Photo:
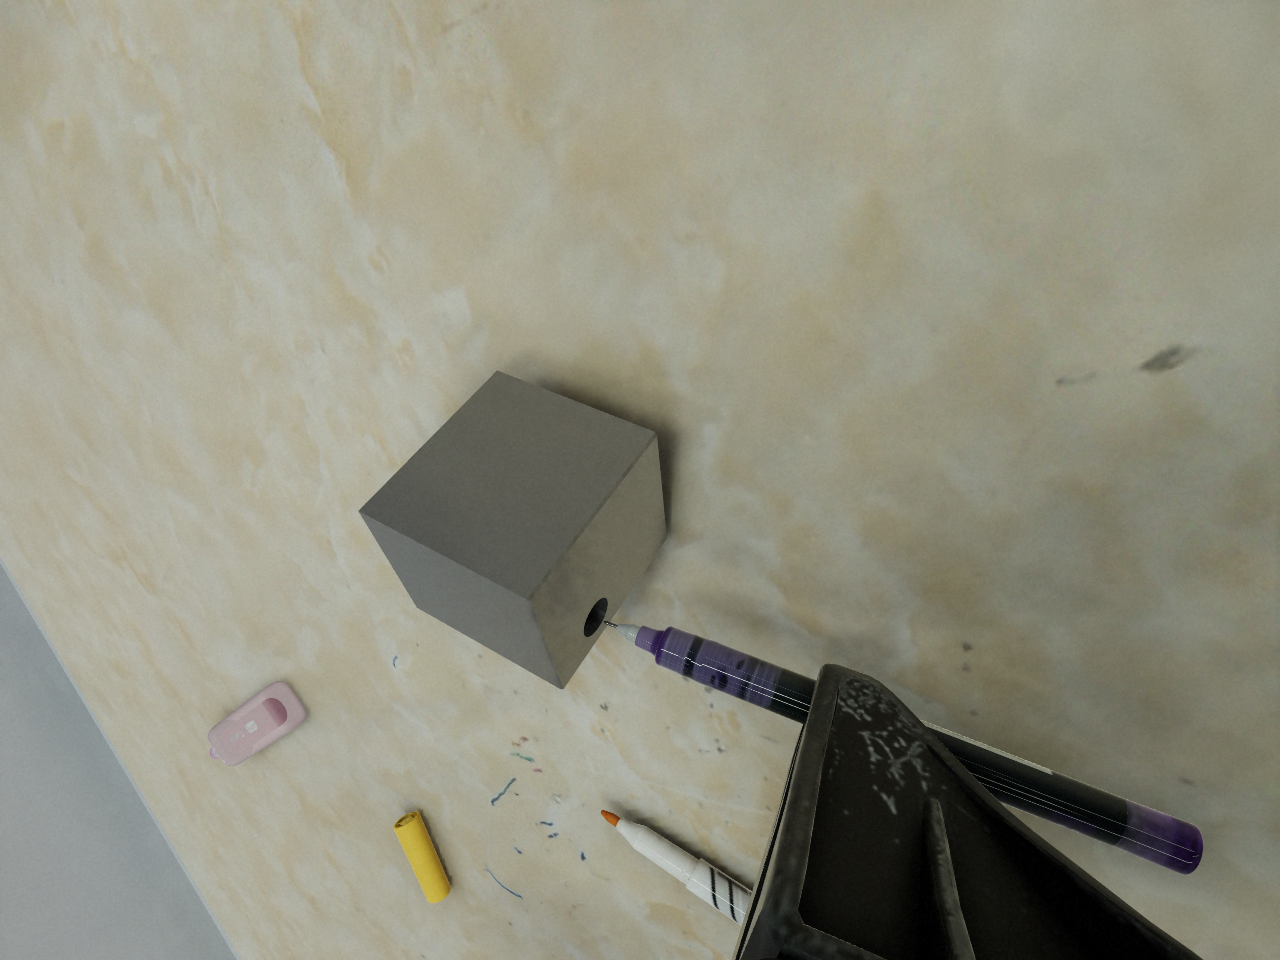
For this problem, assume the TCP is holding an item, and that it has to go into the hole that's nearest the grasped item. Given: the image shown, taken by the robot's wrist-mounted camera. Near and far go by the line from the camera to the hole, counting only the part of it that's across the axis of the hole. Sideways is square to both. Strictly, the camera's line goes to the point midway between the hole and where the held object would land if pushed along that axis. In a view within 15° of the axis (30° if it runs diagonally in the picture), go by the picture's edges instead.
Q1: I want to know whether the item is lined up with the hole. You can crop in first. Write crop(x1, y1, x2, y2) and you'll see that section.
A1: crop(530, 520, 740, 730)
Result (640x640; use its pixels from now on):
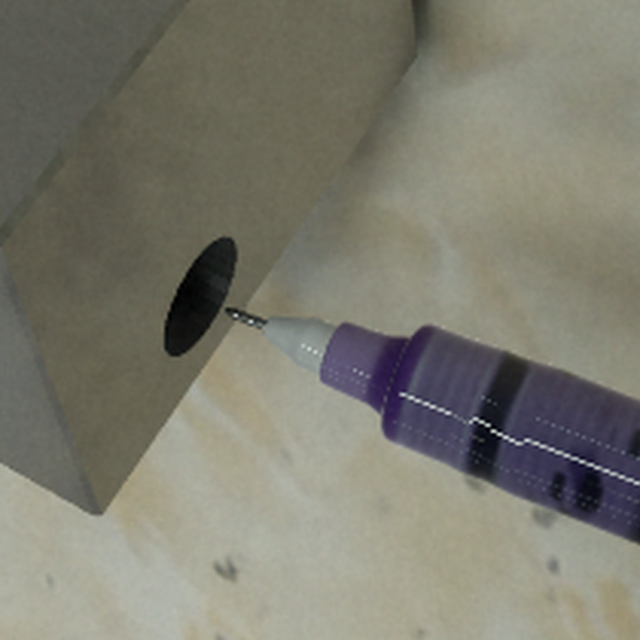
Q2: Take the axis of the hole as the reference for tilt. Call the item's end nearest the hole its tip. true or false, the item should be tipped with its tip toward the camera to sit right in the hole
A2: false
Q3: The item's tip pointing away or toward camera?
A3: toward
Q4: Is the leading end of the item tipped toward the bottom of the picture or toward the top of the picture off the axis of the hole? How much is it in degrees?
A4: 6° down
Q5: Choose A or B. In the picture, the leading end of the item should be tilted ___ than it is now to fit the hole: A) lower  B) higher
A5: B
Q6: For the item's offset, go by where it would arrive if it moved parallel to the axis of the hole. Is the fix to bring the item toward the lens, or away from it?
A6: Away from the lens, 8 mm.
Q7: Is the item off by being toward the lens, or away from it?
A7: Toward the lens, 8 mm.
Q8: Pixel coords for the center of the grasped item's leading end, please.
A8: (225, 310)
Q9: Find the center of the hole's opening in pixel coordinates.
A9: (200, 296)
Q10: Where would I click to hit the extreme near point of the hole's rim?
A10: (179, 285)
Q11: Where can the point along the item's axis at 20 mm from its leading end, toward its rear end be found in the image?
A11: (469, 404)
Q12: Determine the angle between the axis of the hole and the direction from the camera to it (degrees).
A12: 69
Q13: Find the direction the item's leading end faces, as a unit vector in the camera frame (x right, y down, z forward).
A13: [-0.92, -0.30, 0.26]
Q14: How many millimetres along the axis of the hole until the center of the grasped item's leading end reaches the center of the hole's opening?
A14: 6 mm
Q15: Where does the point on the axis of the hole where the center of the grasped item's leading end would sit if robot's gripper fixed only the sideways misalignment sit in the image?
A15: (258, 326)
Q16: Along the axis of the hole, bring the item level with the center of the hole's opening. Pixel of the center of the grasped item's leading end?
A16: (165, 279)
